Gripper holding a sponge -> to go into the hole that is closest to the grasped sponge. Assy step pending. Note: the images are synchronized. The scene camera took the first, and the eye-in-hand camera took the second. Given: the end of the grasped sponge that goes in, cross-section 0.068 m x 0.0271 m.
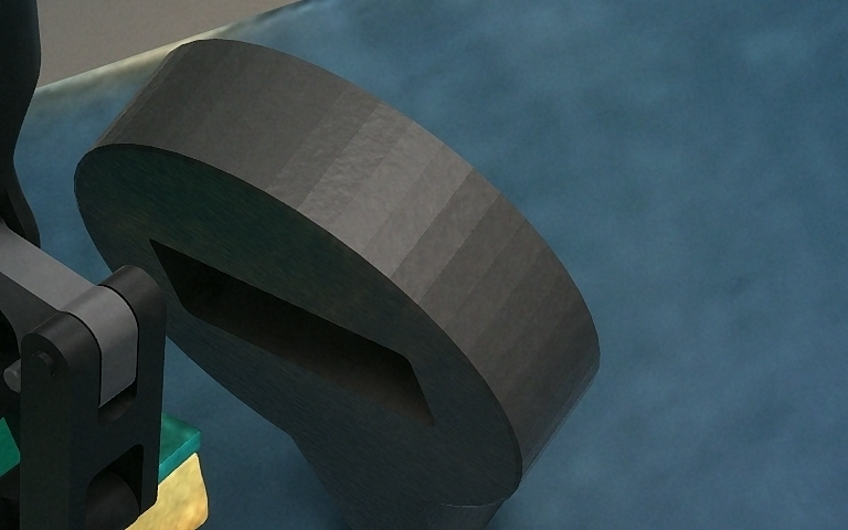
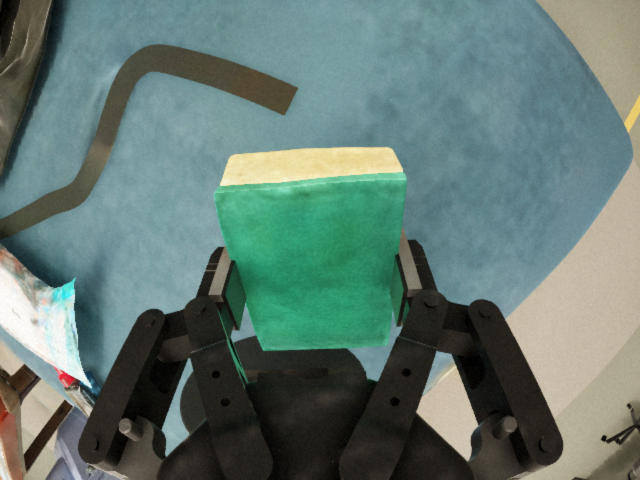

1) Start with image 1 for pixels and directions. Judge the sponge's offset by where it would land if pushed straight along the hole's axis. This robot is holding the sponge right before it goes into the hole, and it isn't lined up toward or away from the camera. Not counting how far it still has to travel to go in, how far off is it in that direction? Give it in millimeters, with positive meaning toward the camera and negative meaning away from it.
-26.3 mm
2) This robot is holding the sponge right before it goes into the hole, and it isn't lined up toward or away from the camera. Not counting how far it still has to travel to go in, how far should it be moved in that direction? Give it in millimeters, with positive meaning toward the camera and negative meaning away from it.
+26.3 mm
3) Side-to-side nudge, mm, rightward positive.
23.6 mm
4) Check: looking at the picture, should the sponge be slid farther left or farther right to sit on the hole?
Farther right
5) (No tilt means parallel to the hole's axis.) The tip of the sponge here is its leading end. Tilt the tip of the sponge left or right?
Left
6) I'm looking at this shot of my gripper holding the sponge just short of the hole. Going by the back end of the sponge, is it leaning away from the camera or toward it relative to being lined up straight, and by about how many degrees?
Toward the camera, 17°
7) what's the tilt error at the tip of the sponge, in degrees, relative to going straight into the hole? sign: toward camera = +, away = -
-17°
